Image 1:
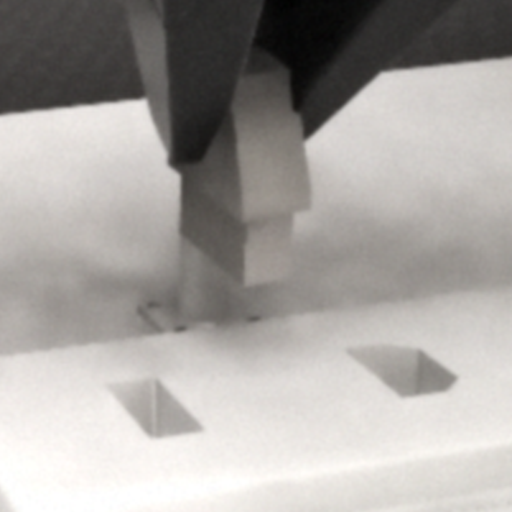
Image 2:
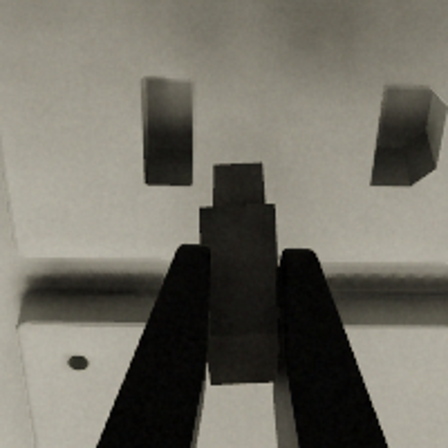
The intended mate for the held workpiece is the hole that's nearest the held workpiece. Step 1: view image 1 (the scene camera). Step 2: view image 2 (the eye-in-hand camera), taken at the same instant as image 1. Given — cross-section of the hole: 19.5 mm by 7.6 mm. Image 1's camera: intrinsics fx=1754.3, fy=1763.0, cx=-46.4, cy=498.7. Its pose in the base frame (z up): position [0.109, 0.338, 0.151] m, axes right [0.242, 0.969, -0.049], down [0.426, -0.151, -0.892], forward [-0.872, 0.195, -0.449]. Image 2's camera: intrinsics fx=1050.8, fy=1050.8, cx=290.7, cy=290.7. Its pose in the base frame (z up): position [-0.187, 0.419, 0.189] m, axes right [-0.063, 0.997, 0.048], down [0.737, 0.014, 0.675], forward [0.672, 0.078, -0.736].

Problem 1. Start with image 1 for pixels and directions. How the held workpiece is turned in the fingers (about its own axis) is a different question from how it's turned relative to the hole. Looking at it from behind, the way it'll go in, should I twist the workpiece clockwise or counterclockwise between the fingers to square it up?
clockwise
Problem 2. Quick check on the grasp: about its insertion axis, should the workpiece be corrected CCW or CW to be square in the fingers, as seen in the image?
CW
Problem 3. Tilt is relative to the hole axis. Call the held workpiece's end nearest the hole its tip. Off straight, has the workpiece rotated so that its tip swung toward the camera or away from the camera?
Away from the camera
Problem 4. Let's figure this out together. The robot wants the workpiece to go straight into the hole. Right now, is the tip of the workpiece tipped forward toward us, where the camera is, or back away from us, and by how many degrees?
Back away from us, 5 degrees.
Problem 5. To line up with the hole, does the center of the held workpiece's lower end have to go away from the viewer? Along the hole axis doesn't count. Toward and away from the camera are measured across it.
no
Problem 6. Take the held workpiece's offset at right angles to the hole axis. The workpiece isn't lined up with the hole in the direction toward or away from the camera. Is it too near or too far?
Too far
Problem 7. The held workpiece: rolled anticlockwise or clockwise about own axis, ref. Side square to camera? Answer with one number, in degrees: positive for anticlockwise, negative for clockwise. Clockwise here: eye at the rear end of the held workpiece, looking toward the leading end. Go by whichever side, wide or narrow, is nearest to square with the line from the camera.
29
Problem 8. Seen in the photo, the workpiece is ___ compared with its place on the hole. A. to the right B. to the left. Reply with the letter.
A
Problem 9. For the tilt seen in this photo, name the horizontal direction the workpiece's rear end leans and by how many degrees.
Right, 2°
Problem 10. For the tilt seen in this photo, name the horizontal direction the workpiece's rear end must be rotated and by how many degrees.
Left, 2°
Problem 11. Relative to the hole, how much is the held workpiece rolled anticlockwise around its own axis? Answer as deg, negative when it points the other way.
6
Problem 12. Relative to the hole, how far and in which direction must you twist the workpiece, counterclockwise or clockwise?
Twist it 6° clockwise.
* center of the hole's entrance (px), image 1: (153, 405)
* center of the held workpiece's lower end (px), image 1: (232, 254)
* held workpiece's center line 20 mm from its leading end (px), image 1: (240, 106)
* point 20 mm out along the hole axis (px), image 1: (153, 263)
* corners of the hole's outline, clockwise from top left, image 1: (103, 382), (155, 375), (206, 429), (151, 438)
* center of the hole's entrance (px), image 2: (168, 134)
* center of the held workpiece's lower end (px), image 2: (242, 213)
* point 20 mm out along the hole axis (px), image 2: (162, 216)
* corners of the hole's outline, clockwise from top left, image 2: (140, 77), (193, 78), (193, 186), (144, 185)
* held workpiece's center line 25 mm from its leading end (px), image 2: (243, 355)
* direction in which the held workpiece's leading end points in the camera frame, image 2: [-0.03, -0.74, 0.67]
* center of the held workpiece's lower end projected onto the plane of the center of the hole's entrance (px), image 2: (241, 133)
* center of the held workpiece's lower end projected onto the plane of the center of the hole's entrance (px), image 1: (229, 392)
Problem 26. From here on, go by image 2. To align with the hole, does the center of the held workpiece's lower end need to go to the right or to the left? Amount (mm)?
left, 11 mm
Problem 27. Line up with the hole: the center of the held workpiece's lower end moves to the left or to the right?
left
